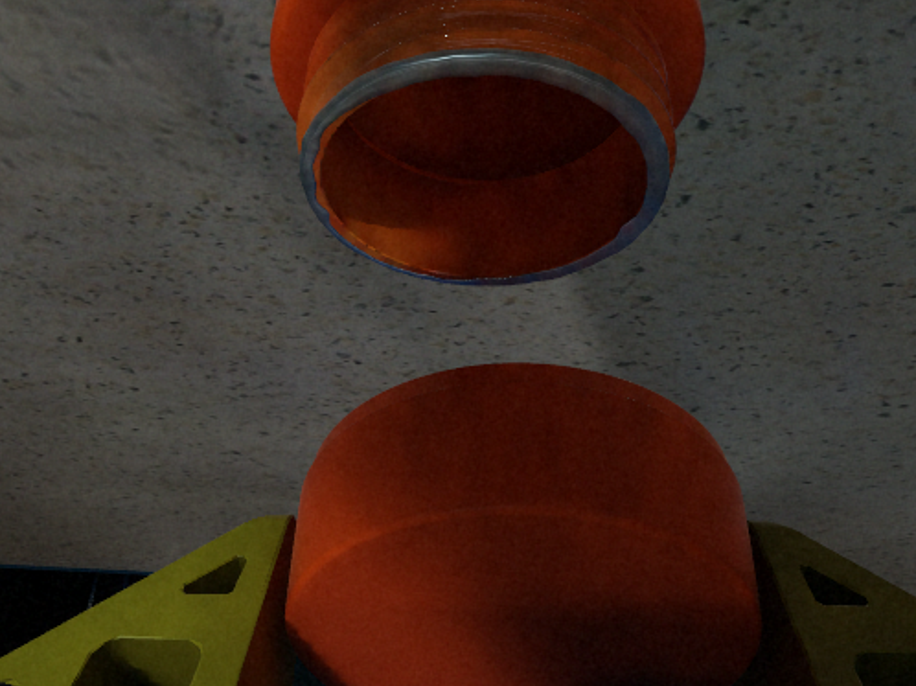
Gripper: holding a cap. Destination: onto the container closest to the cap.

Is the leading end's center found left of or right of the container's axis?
right
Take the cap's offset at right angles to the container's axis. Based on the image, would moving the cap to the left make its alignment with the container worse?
No
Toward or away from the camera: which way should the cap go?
Toward the camera
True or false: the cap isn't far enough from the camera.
False
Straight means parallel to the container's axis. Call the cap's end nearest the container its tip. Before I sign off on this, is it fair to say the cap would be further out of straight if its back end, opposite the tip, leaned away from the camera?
No
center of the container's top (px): (482, 190)
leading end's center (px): (518, 500)
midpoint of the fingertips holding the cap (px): (517, 537)
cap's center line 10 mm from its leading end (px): (519, 576)
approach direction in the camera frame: [0.04, -0.83, 0.56]
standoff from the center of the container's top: 25.5 mm
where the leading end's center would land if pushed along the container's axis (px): (517, 316)
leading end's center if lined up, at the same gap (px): (478, 397)
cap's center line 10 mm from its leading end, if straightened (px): (518, 584)
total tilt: 13°
